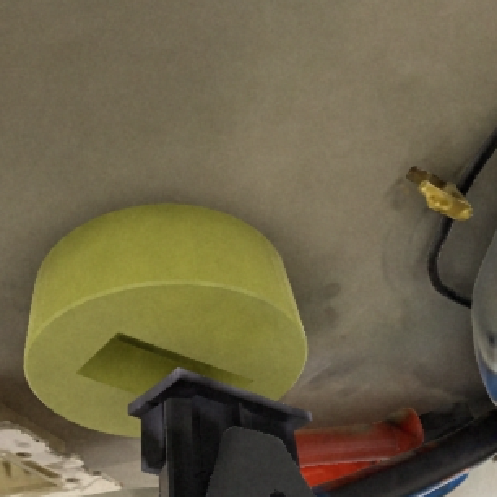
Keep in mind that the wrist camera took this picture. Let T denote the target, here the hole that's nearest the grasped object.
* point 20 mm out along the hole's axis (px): (172, 448)
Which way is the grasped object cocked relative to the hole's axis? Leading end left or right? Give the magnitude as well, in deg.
1° right
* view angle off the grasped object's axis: 62°
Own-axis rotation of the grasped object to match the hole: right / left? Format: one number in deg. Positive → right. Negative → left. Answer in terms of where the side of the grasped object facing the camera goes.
-1
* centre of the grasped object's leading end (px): (223, 410)
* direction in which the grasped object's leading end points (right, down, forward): [-0.08, -0.68, 0.72]
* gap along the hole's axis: 16 mm
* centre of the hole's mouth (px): (167, 378)
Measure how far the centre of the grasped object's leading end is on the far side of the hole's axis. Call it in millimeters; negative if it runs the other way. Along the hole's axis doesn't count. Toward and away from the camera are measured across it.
-10
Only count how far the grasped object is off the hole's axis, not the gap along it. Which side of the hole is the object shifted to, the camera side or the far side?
The camera side, 10 mm.
